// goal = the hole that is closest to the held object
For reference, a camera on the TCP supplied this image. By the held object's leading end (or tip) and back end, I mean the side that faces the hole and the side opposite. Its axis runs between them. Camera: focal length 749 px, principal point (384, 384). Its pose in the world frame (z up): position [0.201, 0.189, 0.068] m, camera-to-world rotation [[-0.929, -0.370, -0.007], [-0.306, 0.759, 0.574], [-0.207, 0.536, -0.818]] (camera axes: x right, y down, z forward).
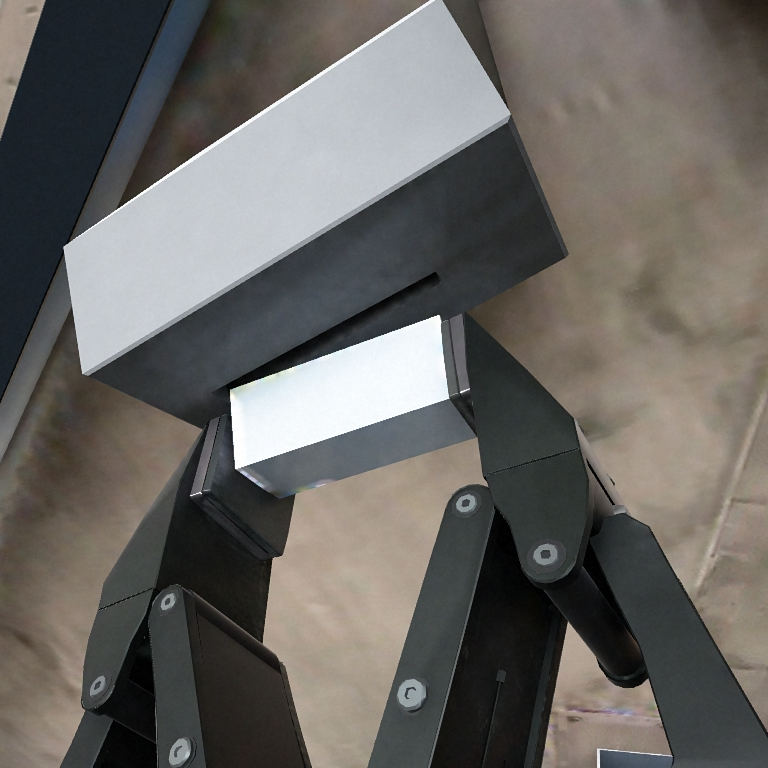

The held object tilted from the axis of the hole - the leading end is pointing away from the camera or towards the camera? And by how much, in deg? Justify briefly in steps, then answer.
If it were straight, the held object would be seen about 58° from end-on
It's seen about 57° from end-on
Its back end leans 58 - 57 = 1° towards the camera, so its leading end points away from the camera
Answer: Away, 1°
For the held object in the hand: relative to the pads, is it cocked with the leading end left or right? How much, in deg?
Right, 1°
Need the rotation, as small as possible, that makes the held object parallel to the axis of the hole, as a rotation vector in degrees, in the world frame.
[2, -10, 5]
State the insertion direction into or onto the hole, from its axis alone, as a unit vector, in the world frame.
[0.59, -0.25, -0.77]
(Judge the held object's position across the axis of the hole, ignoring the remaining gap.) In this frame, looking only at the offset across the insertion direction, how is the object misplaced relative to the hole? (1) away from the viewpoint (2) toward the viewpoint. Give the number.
2
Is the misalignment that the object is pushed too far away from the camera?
No
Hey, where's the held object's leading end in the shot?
(330, 354)
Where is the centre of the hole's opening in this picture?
(323, 338)
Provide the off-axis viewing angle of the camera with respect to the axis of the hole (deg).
57°
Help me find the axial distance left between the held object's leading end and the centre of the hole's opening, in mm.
5.1 mm
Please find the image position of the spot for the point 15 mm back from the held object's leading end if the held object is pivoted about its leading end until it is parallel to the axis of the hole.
(352, 417)
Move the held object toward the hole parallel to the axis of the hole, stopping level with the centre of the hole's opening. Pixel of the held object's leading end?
(323, 334)
